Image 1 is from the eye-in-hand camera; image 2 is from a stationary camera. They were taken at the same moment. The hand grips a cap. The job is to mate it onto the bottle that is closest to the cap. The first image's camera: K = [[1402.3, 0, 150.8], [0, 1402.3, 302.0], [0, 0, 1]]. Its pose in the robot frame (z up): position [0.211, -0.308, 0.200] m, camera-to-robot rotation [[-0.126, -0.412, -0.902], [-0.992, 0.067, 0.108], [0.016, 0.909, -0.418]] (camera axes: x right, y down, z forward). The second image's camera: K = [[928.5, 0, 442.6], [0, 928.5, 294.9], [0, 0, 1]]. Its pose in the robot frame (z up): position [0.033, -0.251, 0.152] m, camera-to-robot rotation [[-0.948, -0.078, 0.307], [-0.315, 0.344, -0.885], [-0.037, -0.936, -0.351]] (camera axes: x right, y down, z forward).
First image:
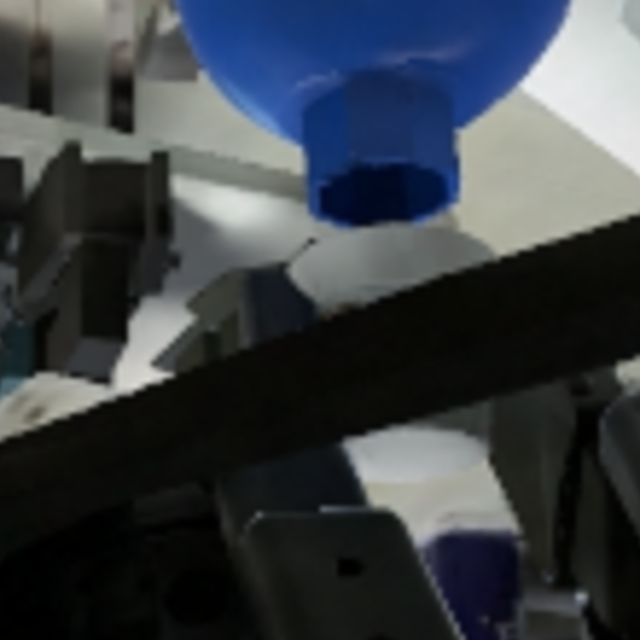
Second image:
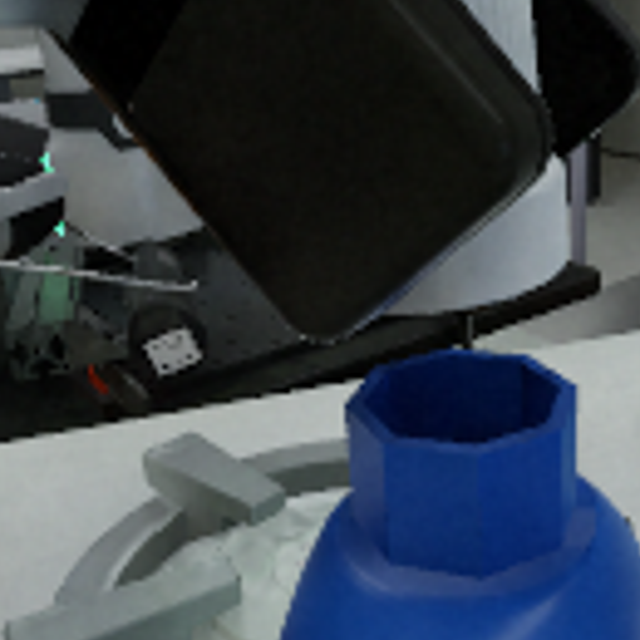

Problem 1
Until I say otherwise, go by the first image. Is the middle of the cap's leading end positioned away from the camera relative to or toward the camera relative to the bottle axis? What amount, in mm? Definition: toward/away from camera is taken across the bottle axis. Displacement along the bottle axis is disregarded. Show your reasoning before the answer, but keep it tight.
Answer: The first image: leading end at (392, 269), bottle at (383, 196)
The second image: leading end at (412, 258), bottle at (462, 395)
Let g be the gap along the axis, d the offset away from the first image's camera, and s the offset to the right in the first image
s ≈ 0.2 mm
In the first image it looks 8.8 mm out along the axis: 0.88 g + 0.48 d = 8.8
In the second image it looks -3.7 mm across the axis (right is positive): 0.97 d + 0.24 s = -3.7
Solving: g = 12.1 mm, d = -3.9 mm
Answer: toward, 3.9 mm
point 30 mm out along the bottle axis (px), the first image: (405, 423)
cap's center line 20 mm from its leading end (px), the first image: (404, 429)
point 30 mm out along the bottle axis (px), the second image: (450, 31)
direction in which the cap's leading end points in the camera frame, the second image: [0.04, 0.93, 0.36]
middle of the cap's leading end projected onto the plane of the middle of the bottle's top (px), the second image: (419, 390)
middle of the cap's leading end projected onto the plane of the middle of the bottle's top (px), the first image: (383, 180)

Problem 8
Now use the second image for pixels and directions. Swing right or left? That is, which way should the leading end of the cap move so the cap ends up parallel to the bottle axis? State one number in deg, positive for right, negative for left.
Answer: 0
